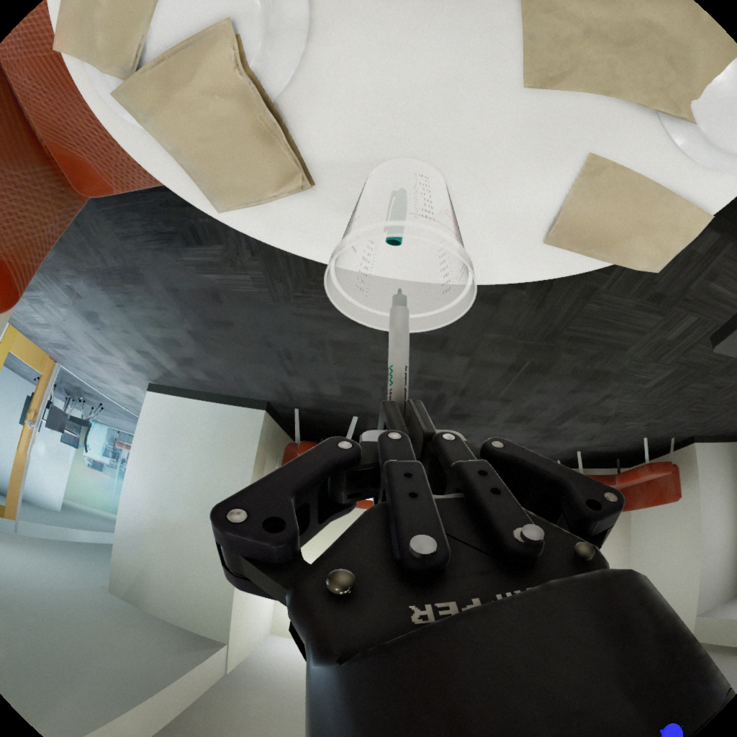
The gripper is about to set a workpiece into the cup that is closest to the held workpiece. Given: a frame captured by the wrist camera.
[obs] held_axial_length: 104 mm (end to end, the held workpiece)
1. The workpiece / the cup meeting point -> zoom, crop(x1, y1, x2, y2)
crop(190, 150, 510, 470)
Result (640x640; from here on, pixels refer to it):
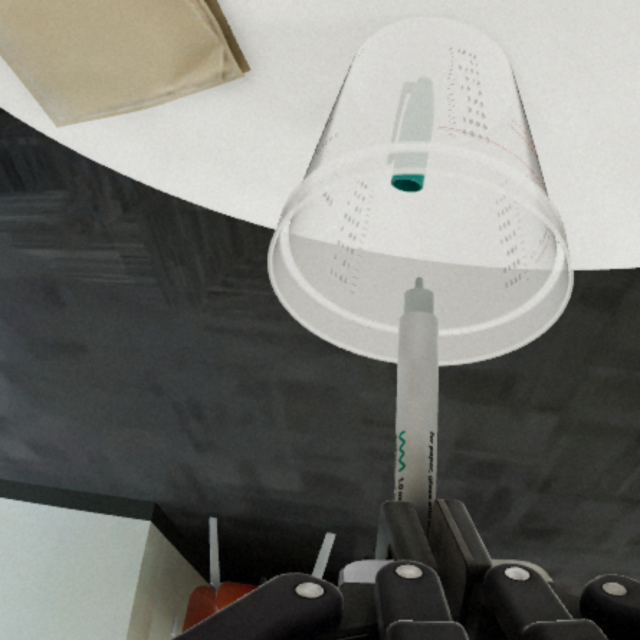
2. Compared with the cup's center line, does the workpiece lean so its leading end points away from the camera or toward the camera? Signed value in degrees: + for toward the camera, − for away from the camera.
6
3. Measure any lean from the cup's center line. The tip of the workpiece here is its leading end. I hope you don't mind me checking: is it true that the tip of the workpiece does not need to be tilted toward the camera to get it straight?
Yes
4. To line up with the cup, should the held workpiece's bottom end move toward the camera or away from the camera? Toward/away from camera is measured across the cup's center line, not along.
Away
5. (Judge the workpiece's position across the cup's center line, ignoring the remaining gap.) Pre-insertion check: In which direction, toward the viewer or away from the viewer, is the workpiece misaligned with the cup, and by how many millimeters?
Toward the viewer, 4.2 mm
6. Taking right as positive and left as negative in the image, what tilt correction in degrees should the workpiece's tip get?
3°
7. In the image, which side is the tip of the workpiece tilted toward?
Left
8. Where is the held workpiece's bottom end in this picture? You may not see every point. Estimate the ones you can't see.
[419, 277]
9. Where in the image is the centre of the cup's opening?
[419, 285]
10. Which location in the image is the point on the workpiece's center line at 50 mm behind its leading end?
[416, 433]
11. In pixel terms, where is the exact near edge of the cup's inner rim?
[426, 174]
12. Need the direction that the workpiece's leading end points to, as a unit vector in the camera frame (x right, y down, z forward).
[0.05, -0.94, 0.33]
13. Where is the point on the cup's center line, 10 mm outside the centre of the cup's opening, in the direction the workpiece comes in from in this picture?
[417, 311]
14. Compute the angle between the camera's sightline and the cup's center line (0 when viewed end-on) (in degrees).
51 deg
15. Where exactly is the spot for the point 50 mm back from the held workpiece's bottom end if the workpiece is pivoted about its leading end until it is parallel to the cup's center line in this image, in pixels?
[408, 424]
